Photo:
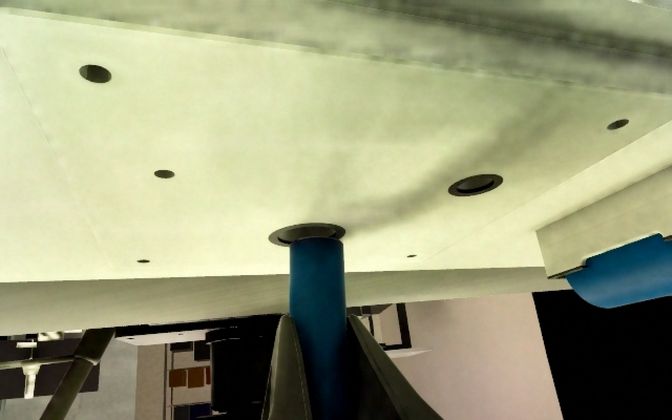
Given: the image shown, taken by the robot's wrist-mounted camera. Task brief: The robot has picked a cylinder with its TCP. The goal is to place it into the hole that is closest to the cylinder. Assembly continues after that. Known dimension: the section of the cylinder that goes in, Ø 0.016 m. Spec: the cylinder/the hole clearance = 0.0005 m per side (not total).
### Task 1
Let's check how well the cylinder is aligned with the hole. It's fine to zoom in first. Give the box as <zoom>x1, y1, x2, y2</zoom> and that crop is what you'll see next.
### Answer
<zoom>200, 110, 510, 420</zoom>
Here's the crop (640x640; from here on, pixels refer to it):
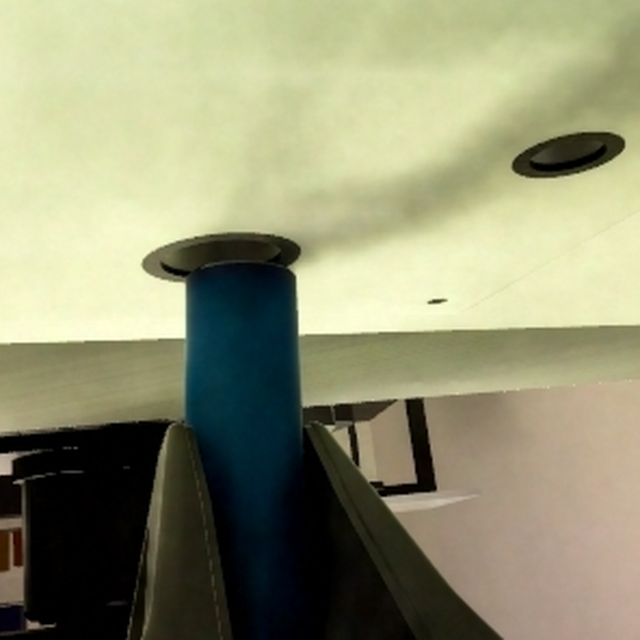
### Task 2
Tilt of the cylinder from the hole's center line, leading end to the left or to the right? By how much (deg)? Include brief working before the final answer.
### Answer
Leading end at (241, 276)
30 mm back along its center line: (244, 494)
If it were straight, that would be at (261, 493)
The difference has a component of 16.5 px to the left
At about 7.57 px/mm, that's 16.5 / 7.57 = 2.2 mm
Its rear end leans asin(2.2 / 30) = 4° that way, so its leading end points to the right
Answer: right, 4°
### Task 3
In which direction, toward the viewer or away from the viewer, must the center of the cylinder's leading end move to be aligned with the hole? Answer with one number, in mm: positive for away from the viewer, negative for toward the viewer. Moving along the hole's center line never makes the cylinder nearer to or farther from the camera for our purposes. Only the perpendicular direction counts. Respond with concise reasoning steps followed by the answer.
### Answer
Leading end at (241, 276), hole at (222, 260)
Gap along the axis ≈ 1.4 mm
Pushed straight in, it lands at (240, 267)
Its miss has a component of 8.6 px away from the viewer
Scale that way ≈ 2.13 px/mm
Offset = 8.6 / 2.13 = 4.0 mm
Answer: -4.0
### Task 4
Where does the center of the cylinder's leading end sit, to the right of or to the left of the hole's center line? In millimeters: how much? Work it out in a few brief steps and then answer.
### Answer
Leading end at (241, 276), hole at (222, 260)
Gap along the axis ≈ 1.4 mm
Pushed straight in, it lands at (240, 267)
Its miss has a component of 17.5 px to the right
Scale that way ≈ 7.04 px/mm
Offset = 17.5 / 7.04 = 2.5 mm
Answer: right, 2.5 mm
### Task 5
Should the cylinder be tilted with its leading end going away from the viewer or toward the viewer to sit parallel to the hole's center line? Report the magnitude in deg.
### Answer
toward, 1°
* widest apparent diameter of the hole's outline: 122 px
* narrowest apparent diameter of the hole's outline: 38 px
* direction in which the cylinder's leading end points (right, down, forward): [-0.03, -0.93, 0.37]
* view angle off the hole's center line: 72°
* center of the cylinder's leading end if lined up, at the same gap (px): (222, 270)
